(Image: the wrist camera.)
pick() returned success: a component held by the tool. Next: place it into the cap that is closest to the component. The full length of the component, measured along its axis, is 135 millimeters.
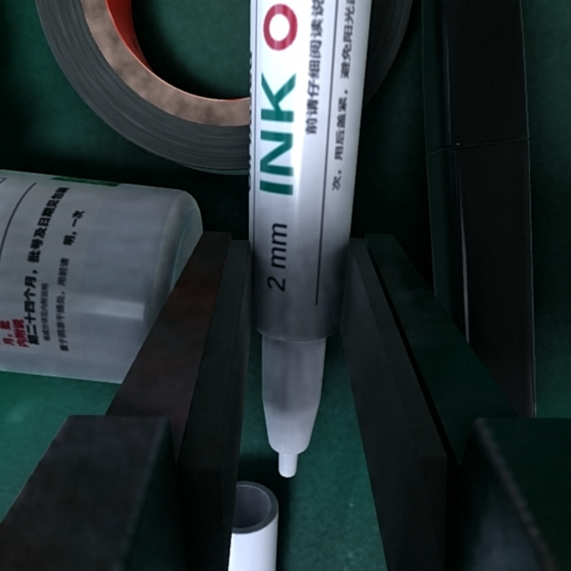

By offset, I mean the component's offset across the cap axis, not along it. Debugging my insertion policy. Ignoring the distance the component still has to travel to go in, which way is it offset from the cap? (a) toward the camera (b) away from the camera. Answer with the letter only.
a

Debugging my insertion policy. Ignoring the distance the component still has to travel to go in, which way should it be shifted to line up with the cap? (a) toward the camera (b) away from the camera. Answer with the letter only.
b

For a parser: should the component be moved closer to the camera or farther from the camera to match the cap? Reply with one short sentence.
It should be moved farther from the camera.

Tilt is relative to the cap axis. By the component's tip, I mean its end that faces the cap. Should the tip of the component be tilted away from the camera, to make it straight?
No

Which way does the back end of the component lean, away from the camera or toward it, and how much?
Toward the camera, 4.5 degrees.

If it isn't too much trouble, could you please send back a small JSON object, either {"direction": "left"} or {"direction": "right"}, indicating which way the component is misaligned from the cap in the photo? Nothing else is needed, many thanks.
{"direction": "right"}

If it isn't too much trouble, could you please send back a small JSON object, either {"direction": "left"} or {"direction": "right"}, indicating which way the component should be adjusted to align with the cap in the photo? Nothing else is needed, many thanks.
{"direction": "left"}

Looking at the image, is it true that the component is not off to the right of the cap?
No
